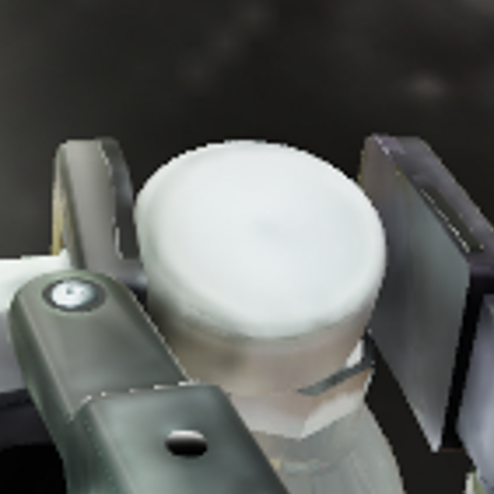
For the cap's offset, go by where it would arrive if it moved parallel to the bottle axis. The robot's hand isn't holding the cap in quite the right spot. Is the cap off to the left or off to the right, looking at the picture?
It's off to the left.

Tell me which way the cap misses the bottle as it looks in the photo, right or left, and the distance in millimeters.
Left, 5 millimeters

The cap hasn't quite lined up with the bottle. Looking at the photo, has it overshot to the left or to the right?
It has overshot to the left.

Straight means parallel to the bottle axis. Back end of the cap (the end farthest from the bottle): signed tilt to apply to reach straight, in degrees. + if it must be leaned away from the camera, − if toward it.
9°

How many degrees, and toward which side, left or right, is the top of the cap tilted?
2 degrees, left

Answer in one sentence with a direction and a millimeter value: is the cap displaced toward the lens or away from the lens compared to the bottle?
It is displaced 2 mm toward the lens.

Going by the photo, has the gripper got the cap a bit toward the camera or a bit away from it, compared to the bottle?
A bit toward the camera, 2 mm.
